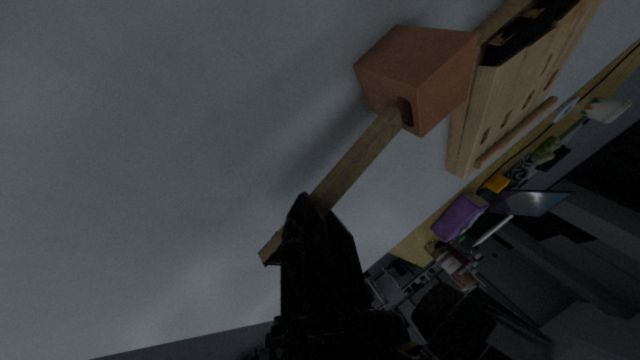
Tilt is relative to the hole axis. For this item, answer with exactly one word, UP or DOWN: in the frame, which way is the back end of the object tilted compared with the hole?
DOWN
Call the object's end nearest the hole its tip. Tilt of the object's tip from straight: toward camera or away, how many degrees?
Away, 2°
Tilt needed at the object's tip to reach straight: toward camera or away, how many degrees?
Toward, 2°
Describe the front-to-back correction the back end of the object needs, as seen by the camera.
Leaning away from the camera
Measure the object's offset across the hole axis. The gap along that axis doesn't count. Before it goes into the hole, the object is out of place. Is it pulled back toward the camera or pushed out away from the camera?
Pushed out
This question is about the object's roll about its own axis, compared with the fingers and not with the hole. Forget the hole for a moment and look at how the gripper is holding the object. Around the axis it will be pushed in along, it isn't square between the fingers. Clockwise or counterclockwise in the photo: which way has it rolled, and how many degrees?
clockwise, 12 degrees
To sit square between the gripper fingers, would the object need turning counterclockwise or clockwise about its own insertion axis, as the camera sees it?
Counterclockwise
